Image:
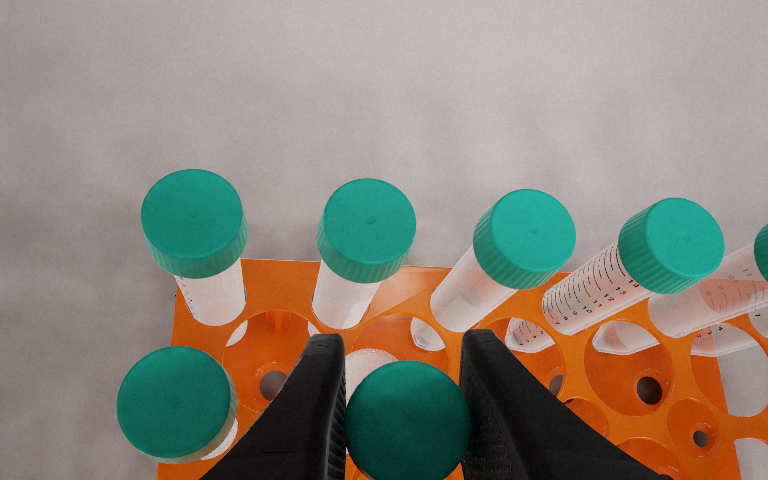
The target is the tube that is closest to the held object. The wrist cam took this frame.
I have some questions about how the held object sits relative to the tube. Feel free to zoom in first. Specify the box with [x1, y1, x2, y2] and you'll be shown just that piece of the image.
[280, 270, 490, 480]
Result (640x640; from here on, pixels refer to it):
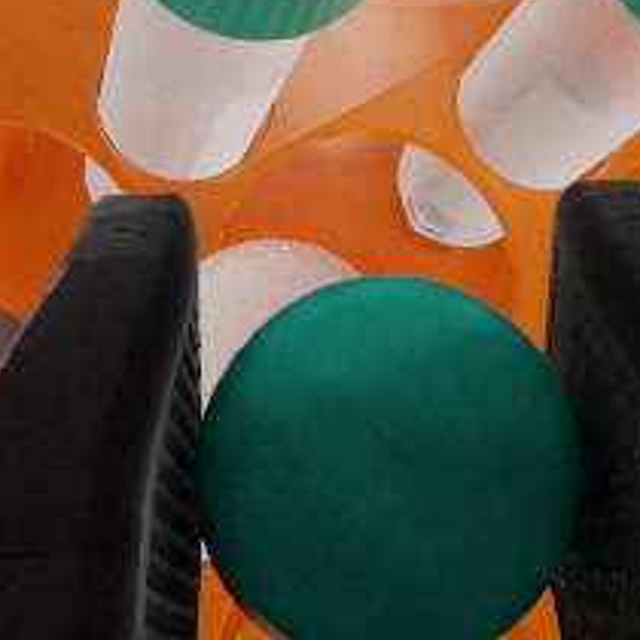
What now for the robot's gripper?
Swing the held object's tail end 8° right and 3° up in the image, pivoting on its leading end. Move the held object 5 mm left and 7 mm up in the image. Then slide it straight on.
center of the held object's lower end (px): (381, 475)
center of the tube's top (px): (276, 369)
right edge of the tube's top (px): (406, 372)
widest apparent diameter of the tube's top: 268 px
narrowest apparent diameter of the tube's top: 257 px
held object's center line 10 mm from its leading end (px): (390, 466)
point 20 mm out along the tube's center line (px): (330, 317)
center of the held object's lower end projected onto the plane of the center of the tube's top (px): (349, 490)
